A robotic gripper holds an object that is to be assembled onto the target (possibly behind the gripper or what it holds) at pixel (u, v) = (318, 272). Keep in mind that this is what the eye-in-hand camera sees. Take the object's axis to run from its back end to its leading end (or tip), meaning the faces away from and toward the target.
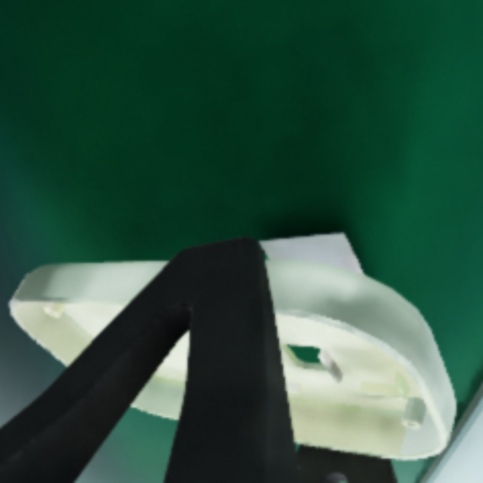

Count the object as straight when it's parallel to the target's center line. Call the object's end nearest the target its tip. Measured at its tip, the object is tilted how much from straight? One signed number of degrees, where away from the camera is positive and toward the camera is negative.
-9°
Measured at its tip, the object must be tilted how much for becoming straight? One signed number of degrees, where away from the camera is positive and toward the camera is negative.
+9°
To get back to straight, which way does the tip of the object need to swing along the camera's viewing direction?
Away from the camera
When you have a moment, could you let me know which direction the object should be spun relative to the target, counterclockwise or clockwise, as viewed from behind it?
Counterclockwise
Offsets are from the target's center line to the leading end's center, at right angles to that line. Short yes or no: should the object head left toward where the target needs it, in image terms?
No
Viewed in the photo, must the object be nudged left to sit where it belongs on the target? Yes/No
No
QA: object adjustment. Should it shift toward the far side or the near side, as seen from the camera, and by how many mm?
Far side, 1.6 mm
